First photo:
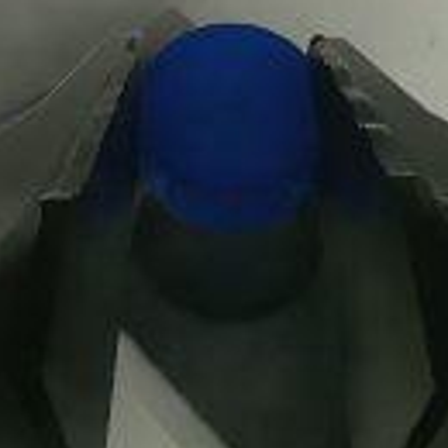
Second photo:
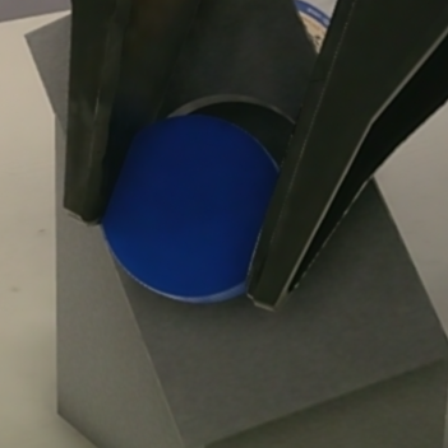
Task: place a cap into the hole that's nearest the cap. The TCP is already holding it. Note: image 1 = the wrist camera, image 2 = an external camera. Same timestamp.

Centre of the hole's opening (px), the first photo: (228, 217)
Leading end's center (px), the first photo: (229, 139)
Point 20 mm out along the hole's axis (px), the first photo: (230, 151)
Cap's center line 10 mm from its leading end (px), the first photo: (230, 104)
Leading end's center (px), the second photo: (200, 212)
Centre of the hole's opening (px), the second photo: (226, 184)
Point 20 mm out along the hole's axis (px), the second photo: (209, 170)
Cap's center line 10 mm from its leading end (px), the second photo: (190, 205)
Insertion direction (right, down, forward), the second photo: [0.31, 0.19, 0.93]
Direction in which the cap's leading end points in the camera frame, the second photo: [0.31, 0.21, 0.93]
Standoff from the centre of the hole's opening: 0.0123 m
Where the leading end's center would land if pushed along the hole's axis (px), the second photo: (210, 219)
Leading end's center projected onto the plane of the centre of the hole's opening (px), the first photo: (229, 179)
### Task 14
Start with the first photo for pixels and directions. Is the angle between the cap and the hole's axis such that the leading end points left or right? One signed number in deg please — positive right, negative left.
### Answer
-0.2
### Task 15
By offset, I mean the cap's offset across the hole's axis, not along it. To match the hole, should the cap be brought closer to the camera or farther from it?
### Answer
Closer
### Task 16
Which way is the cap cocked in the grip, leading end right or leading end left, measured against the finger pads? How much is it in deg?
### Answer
0.2° left
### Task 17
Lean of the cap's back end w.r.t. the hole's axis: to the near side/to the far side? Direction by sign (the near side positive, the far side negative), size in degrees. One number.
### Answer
1.0
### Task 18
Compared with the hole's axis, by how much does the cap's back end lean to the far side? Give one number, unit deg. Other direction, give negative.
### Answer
-1.0
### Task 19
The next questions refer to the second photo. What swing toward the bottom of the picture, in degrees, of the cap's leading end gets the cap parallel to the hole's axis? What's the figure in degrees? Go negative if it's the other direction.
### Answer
-1.0
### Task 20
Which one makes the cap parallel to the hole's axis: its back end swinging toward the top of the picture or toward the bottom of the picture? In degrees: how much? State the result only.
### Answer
1.0° down
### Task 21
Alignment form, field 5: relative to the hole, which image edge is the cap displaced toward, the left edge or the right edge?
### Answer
Left edge
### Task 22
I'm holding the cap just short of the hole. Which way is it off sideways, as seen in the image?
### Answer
Left.
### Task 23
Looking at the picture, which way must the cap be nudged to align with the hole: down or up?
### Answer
Up
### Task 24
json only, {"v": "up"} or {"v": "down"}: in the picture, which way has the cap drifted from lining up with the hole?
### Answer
{"v": "down"}
